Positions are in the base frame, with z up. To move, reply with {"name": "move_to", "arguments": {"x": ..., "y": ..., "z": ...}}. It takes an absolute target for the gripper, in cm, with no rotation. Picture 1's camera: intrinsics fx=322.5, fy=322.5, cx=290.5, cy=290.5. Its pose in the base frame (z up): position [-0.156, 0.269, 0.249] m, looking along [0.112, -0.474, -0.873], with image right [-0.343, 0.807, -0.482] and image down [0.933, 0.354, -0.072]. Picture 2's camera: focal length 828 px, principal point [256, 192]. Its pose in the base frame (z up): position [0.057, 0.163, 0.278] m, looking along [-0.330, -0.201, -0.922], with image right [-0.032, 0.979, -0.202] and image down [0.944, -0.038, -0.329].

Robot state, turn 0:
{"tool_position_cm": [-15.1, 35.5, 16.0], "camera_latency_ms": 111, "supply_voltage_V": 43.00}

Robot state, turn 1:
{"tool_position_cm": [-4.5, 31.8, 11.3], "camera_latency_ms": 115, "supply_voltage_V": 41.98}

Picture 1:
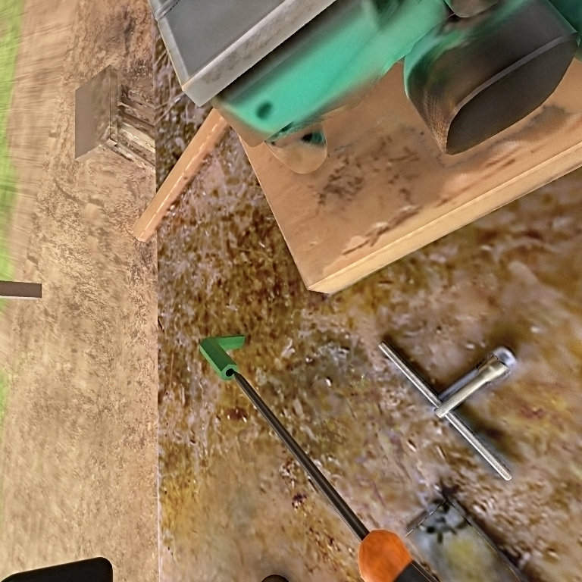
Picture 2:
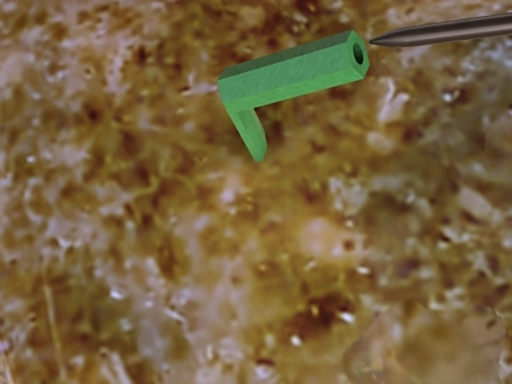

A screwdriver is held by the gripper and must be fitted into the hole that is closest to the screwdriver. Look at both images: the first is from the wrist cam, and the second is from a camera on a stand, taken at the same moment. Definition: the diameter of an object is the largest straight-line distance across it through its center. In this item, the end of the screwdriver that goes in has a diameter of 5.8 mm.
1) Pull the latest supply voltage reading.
41.98 V
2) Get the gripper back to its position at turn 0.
{"name": "move_to", "arguments": {"x": -15.1, "y": 35.5, "z": 16.0}}
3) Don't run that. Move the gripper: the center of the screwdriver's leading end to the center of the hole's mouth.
{"name": "move_to", "arguments": {"x": -4.2, "y": 31.5, "z": 11.2}}
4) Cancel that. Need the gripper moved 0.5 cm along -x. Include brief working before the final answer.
Now at [-4.5, 31.8, 11.3]
Move by [-0.5, 0.0, 0.0]
x: -4.5 - 0.5 = -5.0
y: 31.8 + 0.0 = 31.8
z: 11.3 + 0.0 = 11.3
Answer: {"name": "move_to", "arguments": {"x": -5.0, "y": 31.8, "z": 11.3}}
